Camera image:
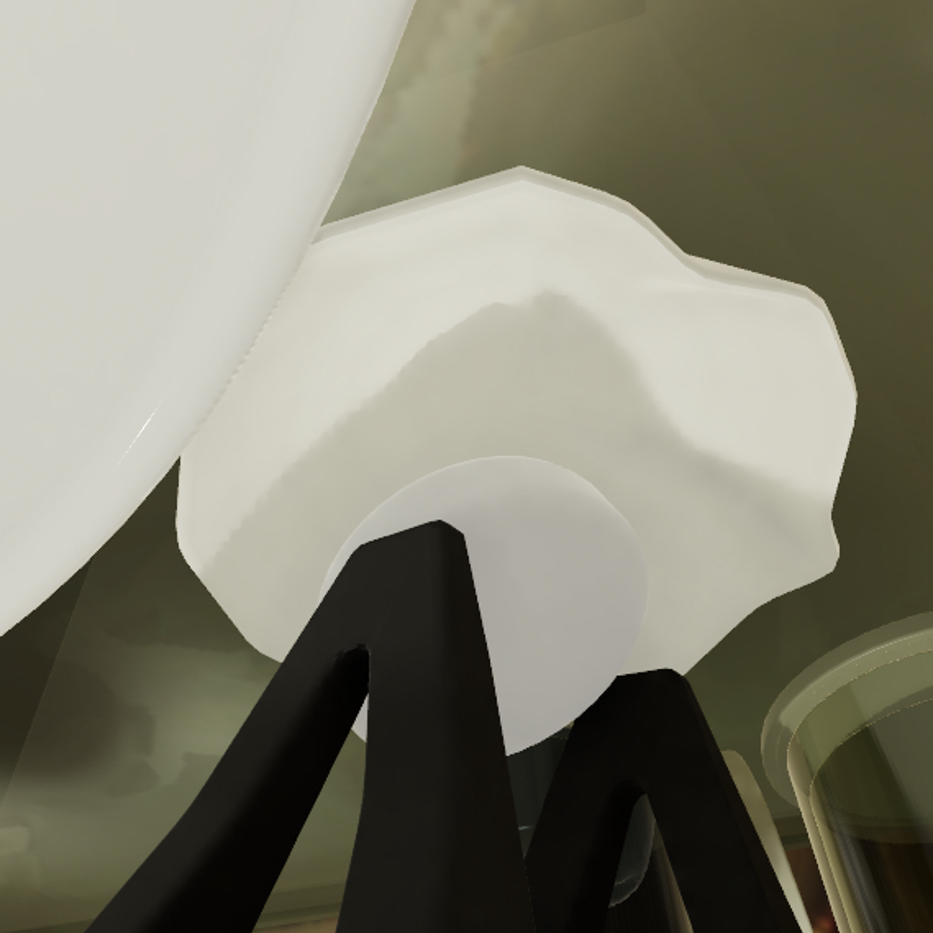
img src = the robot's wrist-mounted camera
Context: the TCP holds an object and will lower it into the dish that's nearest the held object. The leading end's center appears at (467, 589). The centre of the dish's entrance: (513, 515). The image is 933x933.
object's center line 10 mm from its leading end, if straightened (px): (469, 646)
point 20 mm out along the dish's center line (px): (524, 623)
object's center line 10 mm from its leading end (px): (496, 635)
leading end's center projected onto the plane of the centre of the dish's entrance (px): (464, 532)
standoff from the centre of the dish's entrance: 11.1 mm
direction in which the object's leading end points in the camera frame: [-0.34, -0.50, 0.80]
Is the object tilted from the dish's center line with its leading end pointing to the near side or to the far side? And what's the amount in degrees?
7° to the far side
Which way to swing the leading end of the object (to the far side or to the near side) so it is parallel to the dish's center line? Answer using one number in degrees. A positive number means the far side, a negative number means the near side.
-7
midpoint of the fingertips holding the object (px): (535, 613)
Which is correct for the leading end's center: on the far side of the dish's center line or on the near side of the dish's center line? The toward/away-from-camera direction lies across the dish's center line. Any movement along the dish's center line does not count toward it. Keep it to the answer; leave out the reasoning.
far side
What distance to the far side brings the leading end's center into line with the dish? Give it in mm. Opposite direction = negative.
-2.6
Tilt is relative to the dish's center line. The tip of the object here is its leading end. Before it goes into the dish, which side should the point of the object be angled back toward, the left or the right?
It should be angled back toward the right.
